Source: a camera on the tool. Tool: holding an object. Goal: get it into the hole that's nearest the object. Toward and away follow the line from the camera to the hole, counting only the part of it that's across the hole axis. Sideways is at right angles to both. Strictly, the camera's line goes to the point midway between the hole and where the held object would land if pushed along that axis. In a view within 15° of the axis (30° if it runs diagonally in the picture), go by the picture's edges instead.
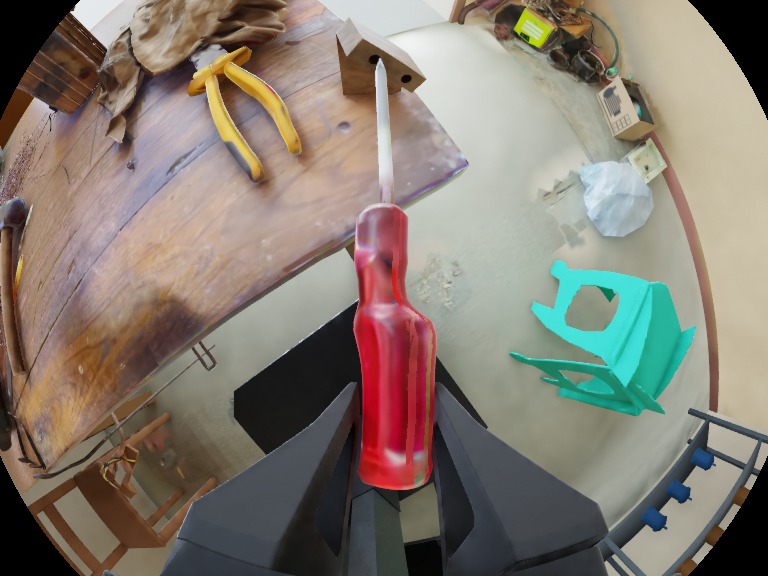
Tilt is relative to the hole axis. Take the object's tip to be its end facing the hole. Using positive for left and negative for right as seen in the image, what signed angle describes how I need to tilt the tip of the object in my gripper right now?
16°

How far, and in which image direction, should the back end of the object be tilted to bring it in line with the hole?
16° to the right

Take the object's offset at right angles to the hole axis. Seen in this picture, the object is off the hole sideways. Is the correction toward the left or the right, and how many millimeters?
Toward the left, 2.6 mm

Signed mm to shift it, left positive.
2.6 mm

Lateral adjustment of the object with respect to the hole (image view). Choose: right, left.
Left
